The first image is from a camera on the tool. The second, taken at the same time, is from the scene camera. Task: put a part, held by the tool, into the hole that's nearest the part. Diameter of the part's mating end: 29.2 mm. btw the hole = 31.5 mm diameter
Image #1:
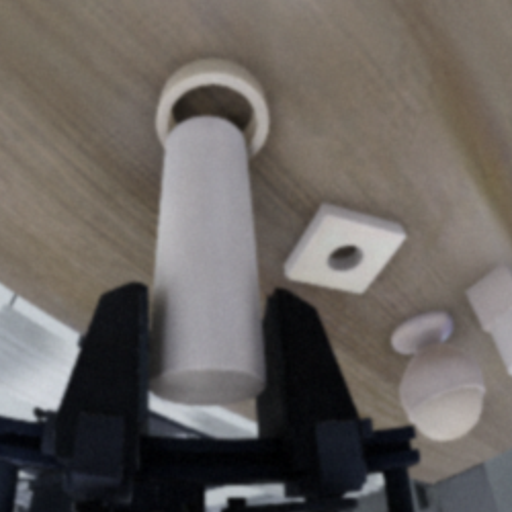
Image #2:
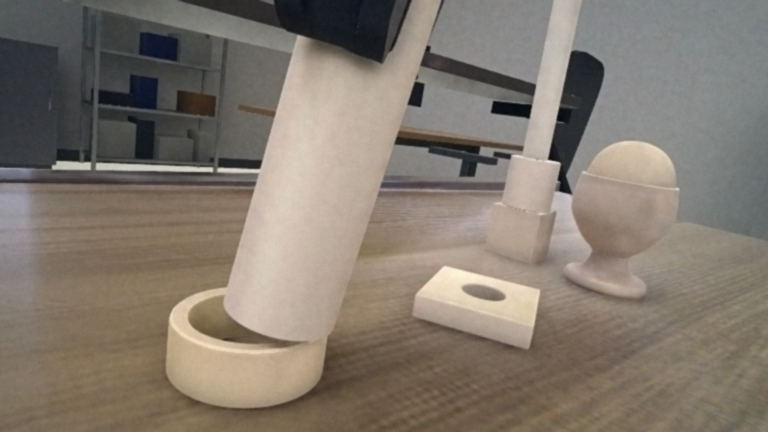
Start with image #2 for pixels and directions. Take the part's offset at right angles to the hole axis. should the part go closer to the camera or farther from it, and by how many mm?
farther from the camera, 4.1 mm
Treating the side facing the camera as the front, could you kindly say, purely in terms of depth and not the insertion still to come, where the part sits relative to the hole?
In front of it
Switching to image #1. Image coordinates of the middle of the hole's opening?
x=212, y=126
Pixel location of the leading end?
x=205, y=147
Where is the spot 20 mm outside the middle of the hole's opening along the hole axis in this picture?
x=212, y=155
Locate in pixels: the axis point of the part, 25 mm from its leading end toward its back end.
x=206, y=197
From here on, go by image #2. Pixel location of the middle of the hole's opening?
x=252, y=313
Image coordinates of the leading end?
x=279, y=312
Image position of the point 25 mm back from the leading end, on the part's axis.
x=306, y=223
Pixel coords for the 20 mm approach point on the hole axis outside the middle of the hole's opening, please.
x=260, y=241
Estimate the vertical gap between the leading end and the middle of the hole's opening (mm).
2.5
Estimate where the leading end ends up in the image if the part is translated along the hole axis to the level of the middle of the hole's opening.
x=278, y=321
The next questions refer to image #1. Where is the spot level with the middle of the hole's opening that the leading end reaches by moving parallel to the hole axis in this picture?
x=205, y=144
